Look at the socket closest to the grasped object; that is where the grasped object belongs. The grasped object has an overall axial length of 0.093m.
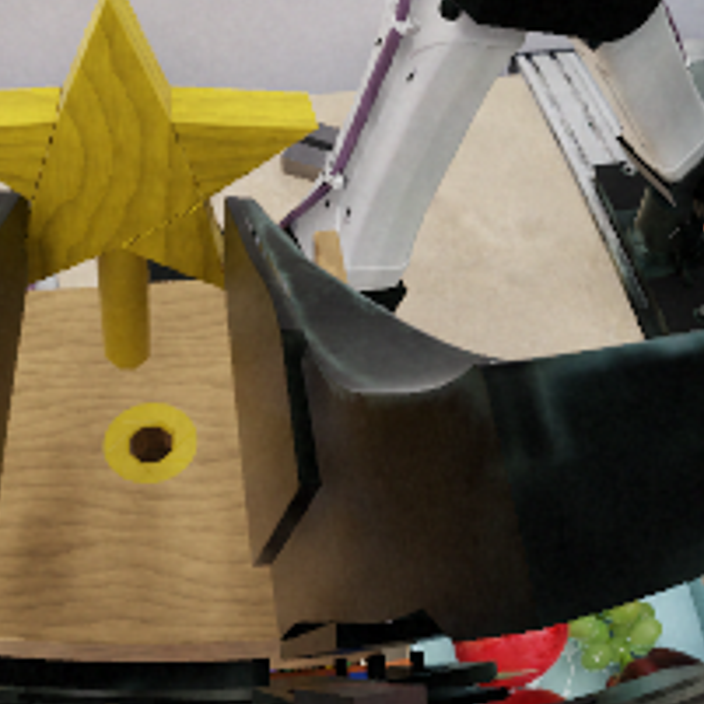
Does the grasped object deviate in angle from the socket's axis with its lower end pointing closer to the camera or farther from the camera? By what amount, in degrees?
1° closer
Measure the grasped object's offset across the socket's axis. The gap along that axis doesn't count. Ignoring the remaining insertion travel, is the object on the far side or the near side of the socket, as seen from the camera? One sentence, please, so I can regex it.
It is on the far side.
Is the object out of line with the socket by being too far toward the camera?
No
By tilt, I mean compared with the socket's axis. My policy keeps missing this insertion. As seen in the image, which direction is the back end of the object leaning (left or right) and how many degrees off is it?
Right, 8 degrees
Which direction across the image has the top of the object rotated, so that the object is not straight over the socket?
Right
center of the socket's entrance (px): (150, 442)
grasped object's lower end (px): (127, 356)
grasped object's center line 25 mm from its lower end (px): (123, 283)
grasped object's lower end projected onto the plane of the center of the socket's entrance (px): (149, 427)
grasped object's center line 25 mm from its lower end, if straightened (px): (107, 289)
